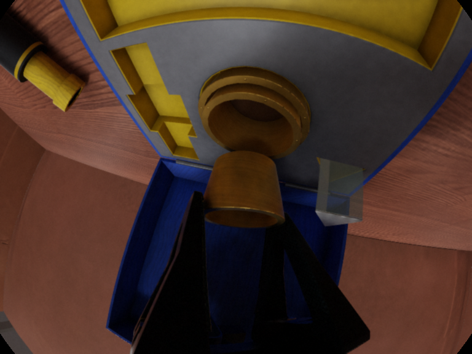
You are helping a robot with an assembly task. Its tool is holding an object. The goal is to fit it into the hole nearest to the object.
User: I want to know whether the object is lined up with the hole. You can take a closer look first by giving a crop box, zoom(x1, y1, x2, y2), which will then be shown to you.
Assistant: zoom(130, 60, 340, 270)
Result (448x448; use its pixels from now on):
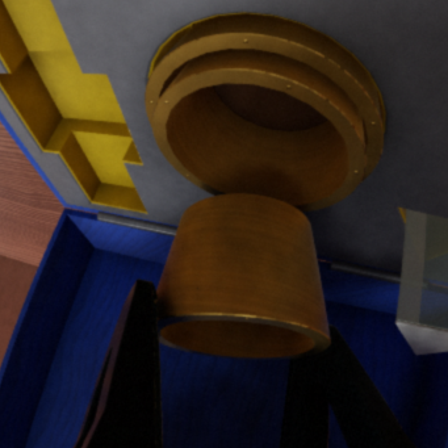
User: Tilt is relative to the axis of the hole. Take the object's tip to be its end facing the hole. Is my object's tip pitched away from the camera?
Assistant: Yes.
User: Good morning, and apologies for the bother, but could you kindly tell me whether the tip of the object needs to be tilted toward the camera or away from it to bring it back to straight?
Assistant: Toward
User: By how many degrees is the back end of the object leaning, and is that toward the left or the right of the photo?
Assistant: 10°, toward the right.
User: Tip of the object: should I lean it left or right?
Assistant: Right.
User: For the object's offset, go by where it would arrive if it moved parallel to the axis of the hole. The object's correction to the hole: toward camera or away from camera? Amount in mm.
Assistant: Toward camera, 20 mm.
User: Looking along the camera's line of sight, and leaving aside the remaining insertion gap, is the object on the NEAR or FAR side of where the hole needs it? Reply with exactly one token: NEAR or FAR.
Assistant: FAR
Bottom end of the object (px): (245, 228)
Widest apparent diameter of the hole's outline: 187 px
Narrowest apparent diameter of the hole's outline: 113 px
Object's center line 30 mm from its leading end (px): (237, 341)
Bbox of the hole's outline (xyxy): [166, 84, 348, 205]
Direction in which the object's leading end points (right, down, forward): [0.09, -0.90, 0.43]
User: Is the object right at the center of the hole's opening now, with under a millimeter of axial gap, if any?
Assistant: No
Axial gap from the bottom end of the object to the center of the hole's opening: 9 mm
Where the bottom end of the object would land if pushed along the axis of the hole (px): (254, 199)
